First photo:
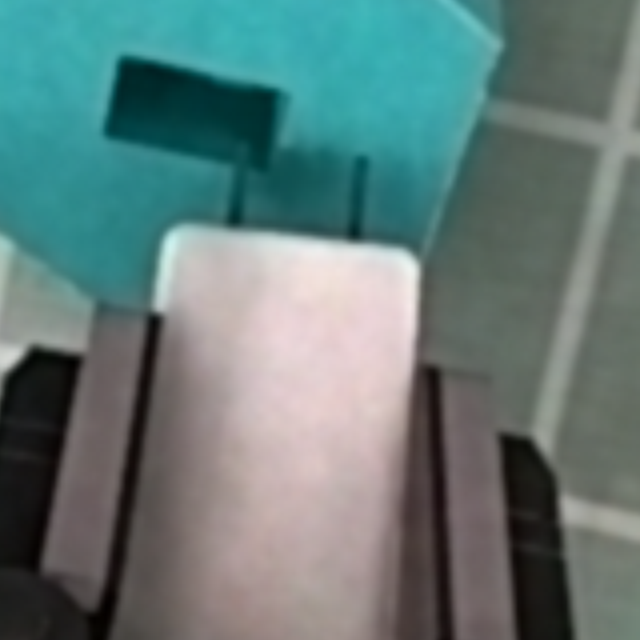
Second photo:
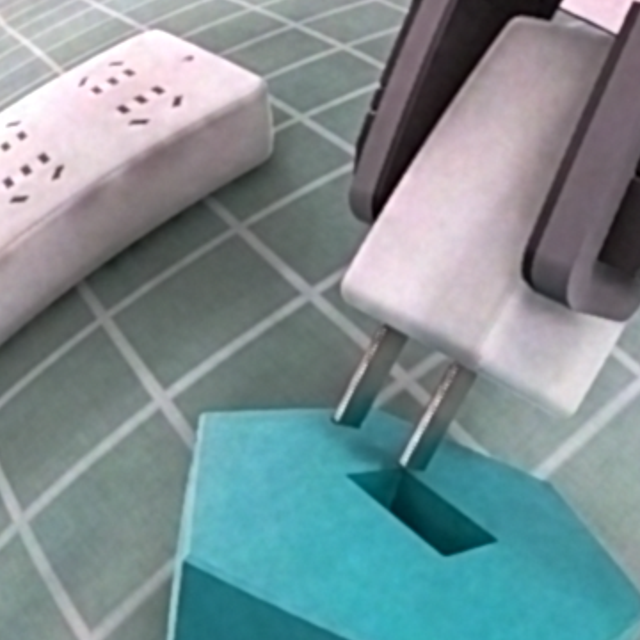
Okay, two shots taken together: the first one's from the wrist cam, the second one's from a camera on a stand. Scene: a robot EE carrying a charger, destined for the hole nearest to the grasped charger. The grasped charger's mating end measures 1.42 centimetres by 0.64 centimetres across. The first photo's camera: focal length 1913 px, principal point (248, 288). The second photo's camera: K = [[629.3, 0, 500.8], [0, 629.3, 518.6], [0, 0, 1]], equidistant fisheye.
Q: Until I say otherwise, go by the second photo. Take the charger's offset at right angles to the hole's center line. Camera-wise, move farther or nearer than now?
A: Nearer
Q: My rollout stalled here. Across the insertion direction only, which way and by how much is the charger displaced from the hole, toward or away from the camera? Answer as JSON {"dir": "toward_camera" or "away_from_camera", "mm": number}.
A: {"dir": "away_from_camera", "mm": 9}
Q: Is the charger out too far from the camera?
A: Yes
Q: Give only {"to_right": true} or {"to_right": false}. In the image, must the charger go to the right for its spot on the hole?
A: {"to_right": true}
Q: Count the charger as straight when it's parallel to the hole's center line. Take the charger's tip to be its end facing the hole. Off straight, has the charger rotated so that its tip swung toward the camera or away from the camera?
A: Toward the camera
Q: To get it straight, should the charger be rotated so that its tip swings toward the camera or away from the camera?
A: Away from the camera
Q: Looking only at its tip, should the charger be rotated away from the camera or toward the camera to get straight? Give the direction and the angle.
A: Away from the camera, 12°
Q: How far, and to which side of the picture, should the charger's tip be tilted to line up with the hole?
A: 8° to the right
